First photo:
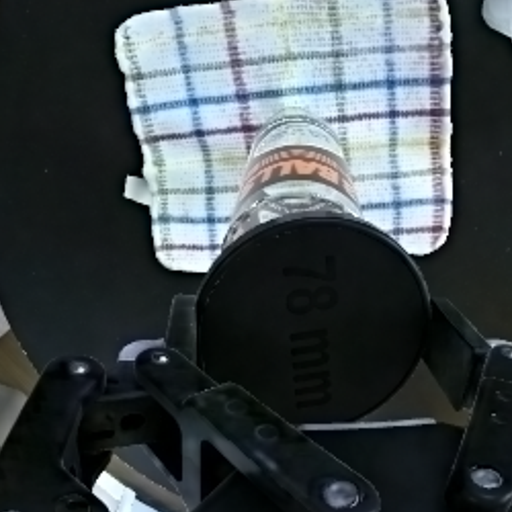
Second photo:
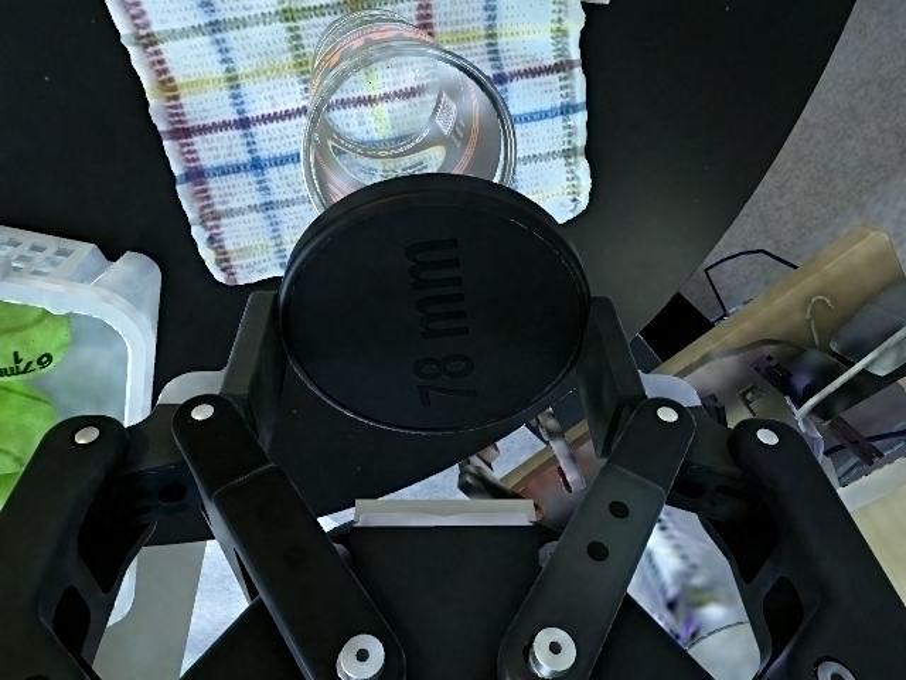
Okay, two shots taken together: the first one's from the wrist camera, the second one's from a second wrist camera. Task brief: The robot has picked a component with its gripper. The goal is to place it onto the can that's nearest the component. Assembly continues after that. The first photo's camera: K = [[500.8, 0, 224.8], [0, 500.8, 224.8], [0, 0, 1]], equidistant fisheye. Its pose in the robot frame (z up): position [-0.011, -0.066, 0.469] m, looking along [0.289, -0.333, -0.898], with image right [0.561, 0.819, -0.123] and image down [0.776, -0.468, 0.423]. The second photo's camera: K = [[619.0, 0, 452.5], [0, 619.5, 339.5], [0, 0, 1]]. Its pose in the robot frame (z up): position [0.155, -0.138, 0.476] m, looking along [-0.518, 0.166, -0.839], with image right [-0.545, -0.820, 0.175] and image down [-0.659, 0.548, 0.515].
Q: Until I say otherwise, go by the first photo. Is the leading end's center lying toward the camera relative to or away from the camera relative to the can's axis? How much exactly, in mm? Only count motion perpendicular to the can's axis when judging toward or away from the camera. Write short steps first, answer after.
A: The first photo: leading end at x=311, y=325, can at x=297, y=266
The second photo: leading end at x=435, y=311, can at x=412, y=163
Let g be the gap along the axis, d the offset away from the first photo's camera, and s the offset to the right in the first photo
s ≈ 4.8 mm
In the first photo it looks 19.7 mm out along the axis: 0.5 g + 0.87 d - 0.02 s = 19.7
In the second photo it looks 36.6 mm out along the axis: 0.29 g - 0.92 d - 0.28 s = 36.6
Solving: g = 71.9 mm, d = -18.6 mm
So: Toward, 18.6 mm
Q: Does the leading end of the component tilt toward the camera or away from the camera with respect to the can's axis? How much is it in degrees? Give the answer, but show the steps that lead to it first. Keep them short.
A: Leading end at x=311, y=325
10 mm back along its center line: x=316, y=340
If it were straight, that would be at x=311, y=344
The difference has a component of 3.9 px toward the camera
At about 2.47 px/mm, that's 3.9 / 2.47 = 1.6 mm
Its tail end leans asin(1.6 / 10) = 9° that way, so its leading end points away from the camera
So: Away, 9 deg
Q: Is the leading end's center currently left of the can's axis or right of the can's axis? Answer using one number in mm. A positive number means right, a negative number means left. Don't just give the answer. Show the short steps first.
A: Leading end at x=311, y=325, can at x=297, y=266
Gap along the axis ≈ 72.3 mm
Pushed straight on, it lands at x=306, y=231
Its miss has a component of 10.2 px right
Scale that way ≈ 2.14 px/mm
Offset = 10.2 / 2.14 = 4.8 mm
So: 4.8
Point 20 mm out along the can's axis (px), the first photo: x=297, y=289
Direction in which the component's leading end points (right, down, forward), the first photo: [-0.01, -0.26, 0.96]
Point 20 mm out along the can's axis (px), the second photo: x=419, y=180
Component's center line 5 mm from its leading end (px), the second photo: x=436, y=323
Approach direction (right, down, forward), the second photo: [-0.17, -0.52, 0.84]
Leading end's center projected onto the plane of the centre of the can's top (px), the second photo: x=405, y=216
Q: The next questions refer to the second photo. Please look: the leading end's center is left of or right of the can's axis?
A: Left
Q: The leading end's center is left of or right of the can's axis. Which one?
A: Left
